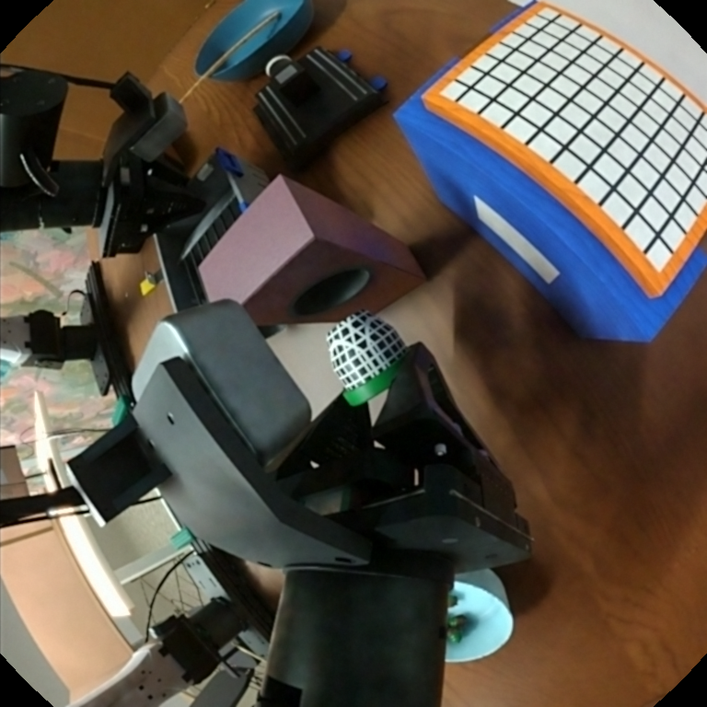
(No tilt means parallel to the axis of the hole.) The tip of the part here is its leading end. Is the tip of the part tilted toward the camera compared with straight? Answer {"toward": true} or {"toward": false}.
{"toward": true}
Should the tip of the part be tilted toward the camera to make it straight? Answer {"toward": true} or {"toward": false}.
{"toward": false}
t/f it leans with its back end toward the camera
false
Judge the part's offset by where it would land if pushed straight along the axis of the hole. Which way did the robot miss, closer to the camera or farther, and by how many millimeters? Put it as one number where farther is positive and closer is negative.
+2 mm
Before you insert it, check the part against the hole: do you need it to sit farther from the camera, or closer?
Closer
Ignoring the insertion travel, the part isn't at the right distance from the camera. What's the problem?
It's too far from the camera.
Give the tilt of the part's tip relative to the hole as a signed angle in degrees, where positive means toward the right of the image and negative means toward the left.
-7.7°
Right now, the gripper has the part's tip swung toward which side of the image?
Left
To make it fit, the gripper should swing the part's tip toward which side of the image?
Right
